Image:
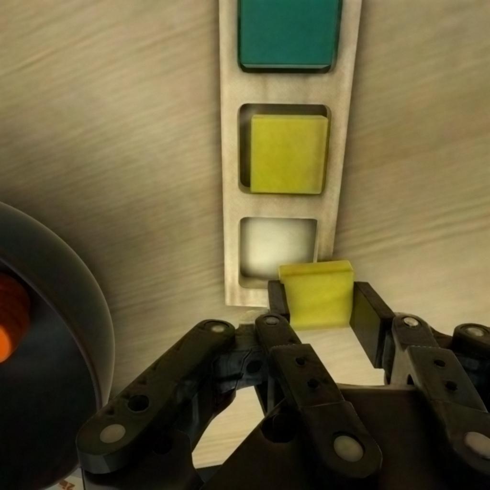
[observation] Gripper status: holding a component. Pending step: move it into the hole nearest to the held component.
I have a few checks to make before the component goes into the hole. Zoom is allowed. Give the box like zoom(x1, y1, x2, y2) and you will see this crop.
zoom(200, 160, 440, 400)
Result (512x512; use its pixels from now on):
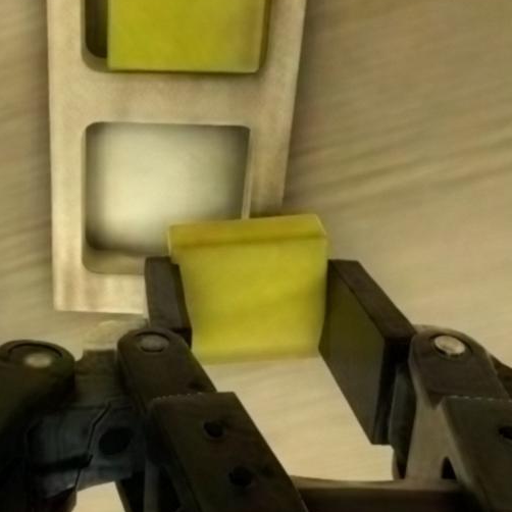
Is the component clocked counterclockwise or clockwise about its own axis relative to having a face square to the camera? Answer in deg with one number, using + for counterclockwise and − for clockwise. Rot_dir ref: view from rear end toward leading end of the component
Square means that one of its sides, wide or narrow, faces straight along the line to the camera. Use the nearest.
-11.1
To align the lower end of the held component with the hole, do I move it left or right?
left
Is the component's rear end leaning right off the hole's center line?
yes
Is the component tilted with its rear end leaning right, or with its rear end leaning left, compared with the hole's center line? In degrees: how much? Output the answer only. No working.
right, 2.0°
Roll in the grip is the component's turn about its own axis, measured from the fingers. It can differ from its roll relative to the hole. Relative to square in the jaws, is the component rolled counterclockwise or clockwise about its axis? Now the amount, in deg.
counterclockwise, 6.2°
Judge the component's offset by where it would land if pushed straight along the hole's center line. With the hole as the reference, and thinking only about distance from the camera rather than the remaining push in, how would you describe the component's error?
Further from the camera than the target
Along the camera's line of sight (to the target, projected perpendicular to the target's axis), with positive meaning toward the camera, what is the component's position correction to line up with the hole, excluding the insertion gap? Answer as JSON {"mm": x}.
{"mm": 16.4}
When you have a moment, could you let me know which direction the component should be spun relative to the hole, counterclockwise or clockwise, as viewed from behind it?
Clockwise
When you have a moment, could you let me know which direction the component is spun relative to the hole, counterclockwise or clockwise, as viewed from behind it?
Counterclockwise
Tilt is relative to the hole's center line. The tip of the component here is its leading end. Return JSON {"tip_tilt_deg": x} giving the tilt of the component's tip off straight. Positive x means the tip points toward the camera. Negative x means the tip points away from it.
{"tip_tilt_deg": 4.2}
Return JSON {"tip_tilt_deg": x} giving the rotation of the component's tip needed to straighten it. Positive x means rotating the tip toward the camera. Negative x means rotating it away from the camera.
{"tip_tilt_deg": -4.2}
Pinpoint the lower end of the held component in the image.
[242, 277]
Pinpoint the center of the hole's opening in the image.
[165, 203]
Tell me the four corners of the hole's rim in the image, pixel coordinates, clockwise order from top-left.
[80, 121], [259, 126], [244, 279], [81, 272]
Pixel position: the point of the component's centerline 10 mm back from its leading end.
[249, 304]
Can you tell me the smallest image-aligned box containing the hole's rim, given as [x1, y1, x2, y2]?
[80, 121, 259, 279]
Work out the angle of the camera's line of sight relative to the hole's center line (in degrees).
25.3°
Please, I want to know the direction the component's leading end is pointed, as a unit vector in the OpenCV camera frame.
[0.02, -0.46, 0.89]
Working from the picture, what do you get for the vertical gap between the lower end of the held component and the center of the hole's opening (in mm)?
9.9 mm
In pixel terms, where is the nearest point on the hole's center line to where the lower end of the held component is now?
[166, 222]
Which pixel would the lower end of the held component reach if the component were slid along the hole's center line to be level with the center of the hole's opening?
[238, 256]
